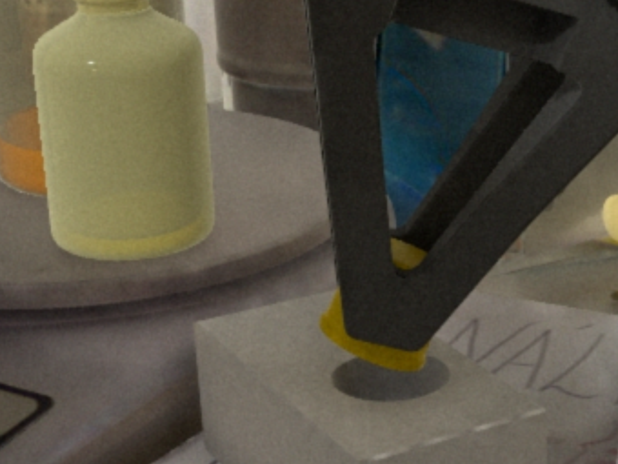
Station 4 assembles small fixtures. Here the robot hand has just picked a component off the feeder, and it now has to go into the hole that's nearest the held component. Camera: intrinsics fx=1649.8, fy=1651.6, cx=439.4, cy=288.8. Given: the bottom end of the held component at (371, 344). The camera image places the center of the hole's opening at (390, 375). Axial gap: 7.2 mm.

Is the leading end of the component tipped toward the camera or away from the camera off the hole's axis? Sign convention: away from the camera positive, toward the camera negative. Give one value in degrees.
-5

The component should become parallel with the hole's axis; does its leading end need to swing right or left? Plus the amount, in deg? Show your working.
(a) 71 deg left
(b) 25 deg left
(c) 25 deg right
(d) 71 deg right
Leading end at (371, 344)
10 mm back along its center line: (391, 298)
If it were straight, that would be at (368, 295)
The difference has a component of 22.4 px right
At about 5.26 px/mm, that's 22.4 / 5.26 = 4.3 mm
Its tail end leans asin(4.3 / 10) = 25° that way, so its leading end points left
Final answer: c

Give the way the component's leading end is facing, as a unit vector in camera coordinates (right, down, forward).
[-0.39, 0.88, 0.25]

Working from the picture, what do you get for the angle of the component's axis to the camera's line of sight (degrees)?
73 deg

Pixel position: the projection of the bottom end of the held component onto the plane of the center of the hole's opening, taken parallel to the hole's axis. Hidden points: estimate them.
(372, 378)
